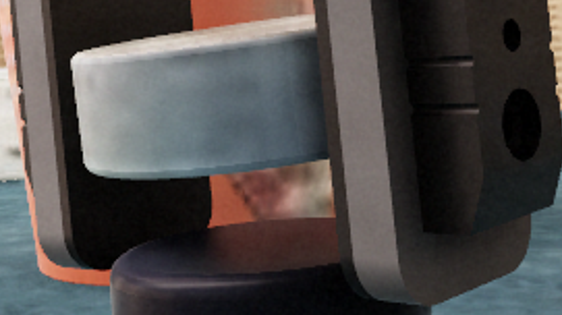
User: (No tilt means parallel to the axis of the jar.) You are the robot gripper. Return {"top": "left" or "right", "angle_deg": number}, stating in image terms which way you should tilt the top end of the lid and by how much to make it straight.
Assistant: {"top": "right", "angle_deg": 3}
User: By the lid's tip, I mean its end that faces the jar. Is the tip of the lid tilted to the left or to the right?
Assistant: The tip is tilted to the right.
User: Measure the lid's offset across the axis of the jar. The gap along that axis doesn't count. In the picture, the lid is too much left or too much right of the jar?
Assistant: Too much right
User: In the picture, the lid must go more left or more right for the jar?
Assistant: More left
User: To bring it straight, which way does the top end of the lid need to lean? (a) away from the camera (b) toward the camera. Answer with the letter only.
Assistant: a
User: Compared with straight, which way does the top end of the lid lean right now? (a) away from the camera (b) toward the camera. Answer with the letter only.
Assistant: b
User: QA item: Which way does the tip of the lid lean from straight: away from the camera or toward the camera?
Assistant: The tip leans 2° away from the camera.
